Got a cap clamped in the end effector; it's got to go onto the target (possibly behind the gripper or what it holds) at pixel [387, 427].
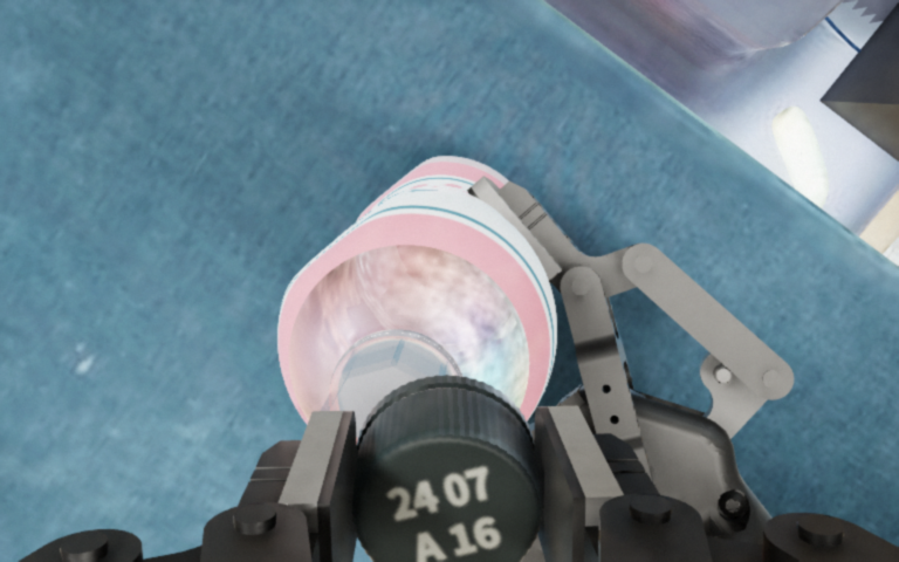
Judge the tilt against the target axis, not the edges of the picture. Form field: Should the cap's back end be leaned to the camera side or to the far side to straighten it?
The back end should be leaned 7° to the camera side.

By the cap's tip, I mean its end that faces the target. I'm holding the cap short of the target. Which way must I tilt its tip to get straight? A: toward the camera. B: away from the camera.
B

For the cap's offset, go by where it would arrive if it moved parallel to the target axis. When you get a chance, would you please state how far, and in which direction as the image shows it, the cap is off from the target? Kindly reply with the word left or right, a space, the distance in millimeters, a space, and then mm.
right 11 mm

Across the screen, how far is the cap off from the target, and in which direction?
11 mm to the right

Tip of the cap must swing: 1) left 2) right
2

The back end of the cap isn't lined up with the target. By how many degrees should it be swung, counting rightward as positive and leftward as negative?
-6°
